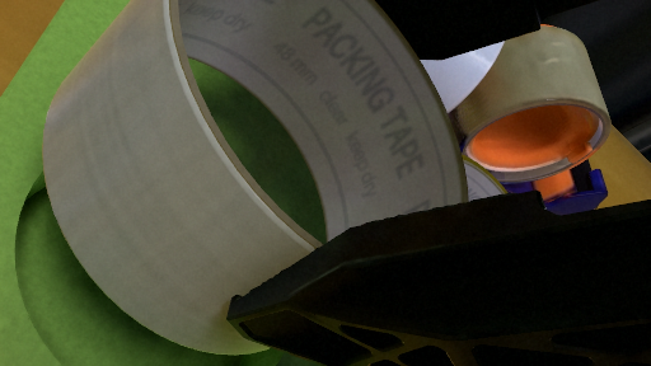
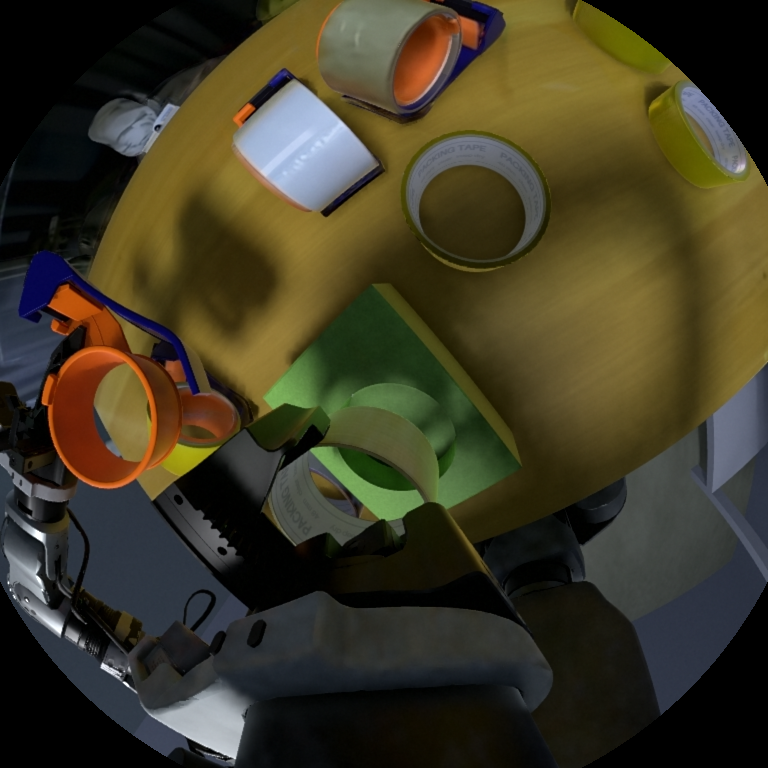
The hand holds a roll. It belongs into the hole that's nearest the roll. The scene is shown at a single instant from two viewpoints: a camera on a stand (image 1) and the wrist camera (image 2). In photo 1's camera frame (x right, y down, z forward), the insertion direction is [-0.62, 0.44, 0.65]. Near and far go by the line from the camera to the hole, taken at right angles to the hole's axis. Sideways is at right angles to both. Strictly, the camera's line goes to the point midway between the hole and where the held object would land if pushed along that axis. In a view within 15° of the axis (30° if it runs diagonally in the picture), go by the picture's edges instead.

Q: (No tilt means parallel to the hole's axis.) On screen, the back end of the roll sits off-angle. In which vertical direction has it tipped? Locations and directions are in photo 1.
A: Down
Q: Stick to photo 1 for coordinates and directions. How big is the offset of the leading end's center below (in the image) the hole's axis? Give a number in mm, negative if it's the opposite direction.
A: -8.3
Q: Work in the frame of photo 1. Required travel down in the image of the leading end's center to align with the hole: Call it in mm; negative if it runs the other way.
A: 8.3
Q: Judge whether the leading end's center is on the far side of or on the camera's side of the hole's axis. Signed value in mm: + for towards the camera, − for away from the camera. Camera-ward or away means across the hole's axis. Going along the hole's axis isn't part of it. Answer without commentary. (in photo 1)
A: 0.6
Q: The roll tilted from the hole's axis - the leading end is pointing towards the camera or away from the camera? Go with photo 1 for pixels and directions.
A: towards
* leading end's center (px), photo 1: (212, 187)
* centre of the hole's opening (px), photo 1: (177, 258)
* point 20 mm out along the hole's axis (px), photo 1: (213, 230)
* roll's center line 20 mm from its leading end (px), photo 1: (265, 148)
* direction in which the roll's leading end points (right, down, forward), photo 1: [-0.69, 0.43, 0.58]
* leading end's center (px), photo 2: (368, 471)
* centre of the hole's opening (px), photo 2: (393, 442)
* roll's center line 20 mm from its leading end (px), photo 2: (359, 490)
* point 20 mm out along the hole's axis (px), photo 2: (386, 459)
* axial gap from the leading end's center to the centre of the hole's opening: 30.7 mm
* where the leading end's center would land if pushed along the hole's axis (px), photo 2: (381, 444)
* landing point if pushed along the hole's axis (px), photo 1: (155, 236)
